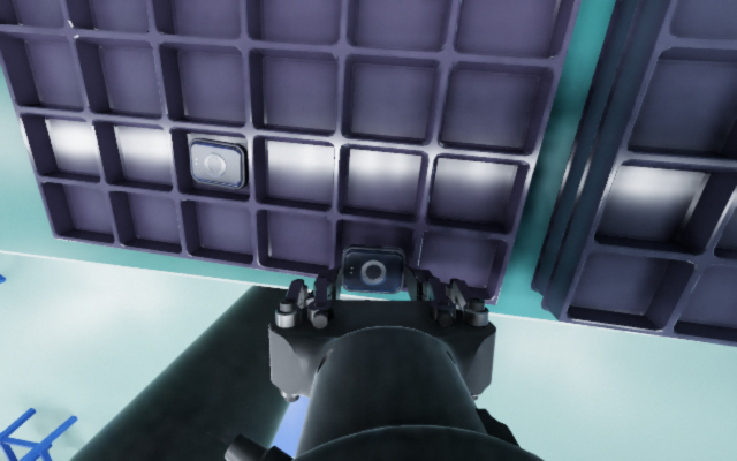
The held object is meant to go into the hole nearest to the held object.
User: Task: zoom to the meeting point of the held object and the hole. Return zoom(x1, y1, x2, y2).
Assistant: zoom(290, 170, 450, 330)
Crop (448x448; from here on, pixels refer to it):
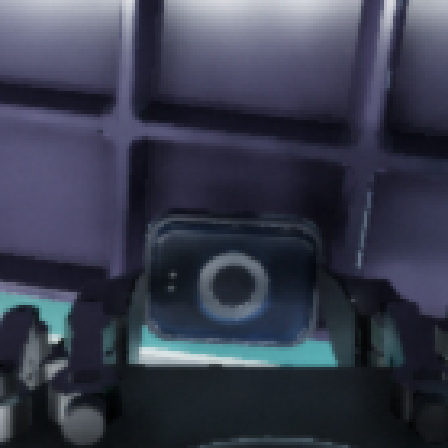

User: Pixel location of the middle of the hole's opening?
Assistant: (232,236)

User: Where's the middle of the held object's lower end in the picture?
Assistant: (231,273)

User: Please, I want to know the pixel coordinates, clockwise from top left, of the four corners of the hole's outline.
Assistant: (129,134), (358,164), (331,334), (120,302)

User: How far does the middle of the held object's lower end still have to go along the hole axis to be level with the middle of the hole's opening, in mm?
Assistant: 9.7 mm

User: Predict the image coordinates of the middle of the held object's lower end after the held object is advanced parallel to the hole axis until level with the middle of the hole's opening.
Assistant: (235,259)

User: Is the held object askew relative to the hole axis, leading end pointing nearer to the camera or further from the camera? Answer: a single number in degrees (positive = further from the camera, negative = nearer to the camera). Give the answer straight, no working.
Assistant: 9

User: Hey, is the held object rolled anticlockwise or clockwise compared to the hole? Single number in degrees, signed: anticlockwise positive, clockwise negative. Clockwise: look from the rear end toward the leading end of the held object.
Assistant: 1

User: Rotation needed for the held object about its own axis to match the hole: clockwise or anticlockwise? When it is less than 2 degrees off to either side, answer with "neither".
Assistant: neither

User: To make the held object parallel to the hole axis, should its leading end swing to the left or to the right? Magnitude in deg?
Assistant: 8 degrees right

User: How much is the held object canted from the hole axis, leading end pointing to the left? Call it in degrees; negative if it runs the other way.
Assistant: 8

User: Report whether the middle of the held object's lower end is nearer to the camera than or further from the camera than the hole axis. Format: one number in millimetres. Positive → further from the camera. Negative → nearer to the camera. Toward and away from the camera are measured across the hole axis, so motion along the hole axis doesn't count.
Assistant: 6.9

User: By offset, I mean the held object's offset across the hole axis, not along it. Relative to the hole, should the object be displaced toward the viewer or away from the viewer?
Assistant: Toward the viewer

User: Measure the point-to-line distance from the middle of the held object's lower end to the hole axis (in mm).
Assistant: 7.5
